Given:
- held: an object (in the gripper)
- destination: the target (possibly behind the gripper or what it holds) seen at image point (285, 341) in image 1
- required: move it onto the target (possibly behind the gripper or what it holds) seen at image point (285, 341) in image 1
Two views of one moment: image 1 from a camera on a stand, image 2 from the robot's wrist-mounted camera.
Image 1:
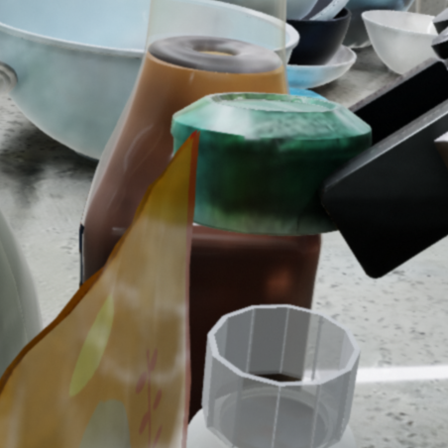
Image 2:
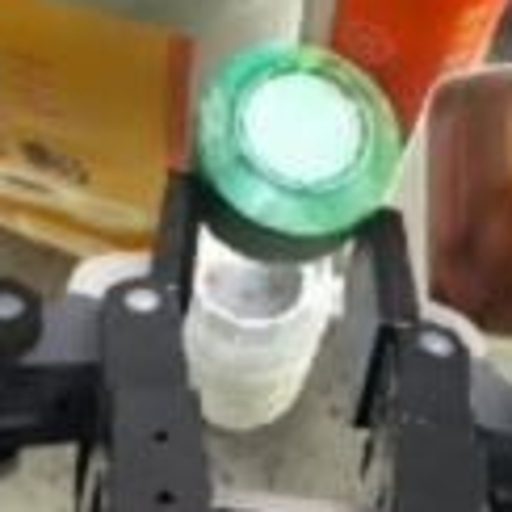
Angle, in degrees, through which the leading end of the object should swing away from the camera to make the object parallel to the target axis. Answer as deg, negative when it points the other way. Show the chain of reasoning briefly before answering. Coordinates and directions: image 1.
If it were straight, the object would be seen about 67° from end-on
It's seen about 75° from end-on
Its upper end leans 75 - 67 = 8° farther from the camera, so its leading end points closer to the camera
Final answer: 8
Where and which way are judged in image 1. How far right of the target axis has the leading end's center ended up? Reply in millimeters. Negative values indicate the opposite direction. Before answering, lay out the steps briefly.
Leading end at x=268, y=210, target at x=285, y=341
Gap along the axis ≈ 30.1 mm
Pushed straight on, it lands at x=255, y=335
Its miss has a component of 30.5 px left
Scale that way ≈ 4.54 px/mm
Offset = 30.5 / 4.54 = 6.7 mm
Final answer: -6.7
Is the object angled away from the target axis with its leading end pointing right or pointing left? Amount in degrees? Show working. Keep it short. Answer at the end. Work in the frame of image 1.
Leading end at x=268, y=210
20 mm back along its center line: x=273, y=116
If it were straight, that would be at x=278, y=119
The difference has a component of 6.4 px left
At about 4.98 px/mm, that's 6.4 / 4.98 = 1.3 mm
Its upper end leans asin(1.3 / 20) = 4° that way, so its leading end points right
Final answer: 4 degrees right
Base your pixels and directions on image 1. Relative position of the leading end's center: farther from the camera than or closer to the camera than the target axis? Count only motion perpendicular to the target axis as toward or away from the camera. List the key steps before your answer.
Image 1: leading end at x=268, y=210, target at x=285, y=341
Image 2: leading end at x=280, y=174, target at x=258, y=252
Let g be the gap along the axis, d the offset away from image 1's camera, and s the offset to the right in image 1
s ≈ -6.7 mm
In image 1 it looks 26.4 mm out along the axis: 0.85 g + 0.52 d + 0.01 s = 26.4
In image 2 it looks 2.1 mm across the axis (right is positive): 0.99 d - 0.1 s = 2.1
Solving: g = 30.3 mm, d = 1.4 mm
Final answer: farther
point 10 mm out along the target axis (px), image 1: x=290, y=301
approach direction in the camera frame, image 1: [-0.14, 0.92, 0.35]
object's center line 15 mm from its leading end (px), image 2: x=296, y=142
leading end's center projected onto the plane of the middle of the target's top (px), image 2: x=271, y=225
